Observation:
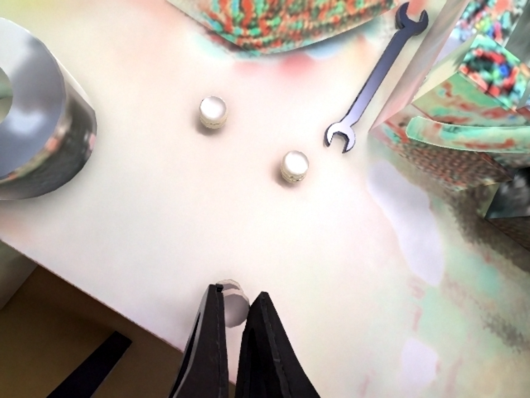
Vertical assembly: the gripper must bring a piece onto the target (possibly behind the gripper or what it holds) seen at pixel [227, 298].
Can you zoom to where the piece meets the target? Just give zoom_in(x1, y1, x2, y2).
zoom_in(170, 250, 270, 350)
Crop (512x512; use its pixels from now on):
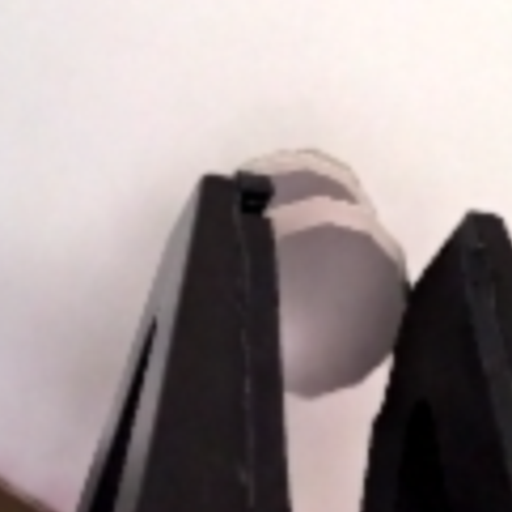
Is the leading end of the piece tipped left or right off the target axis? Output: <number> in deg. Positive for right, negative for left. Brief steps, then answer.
Leading end at (310, 288)
10 mm back along its center line: (333, 338)
If it were straight, that would be at (318, 317)
The difference has a component of 15.3 px right
At about 12.82 px/mm, that's 15.3 / 12.82 = 1.2 mm
Its back end leans asin(1.2 / 10) = 7° that way, so its leading end points left
So: -7
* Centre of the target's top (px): (296, 247)
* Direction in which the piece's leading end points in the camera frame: [-0.29, -0.05, 0.96]
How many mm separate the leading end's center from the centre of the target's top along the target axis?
Can't tell exactly when looking along the axis: probably 6 to 23 mm. A look from the side would help.
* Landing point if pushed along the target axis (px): (298, 245)
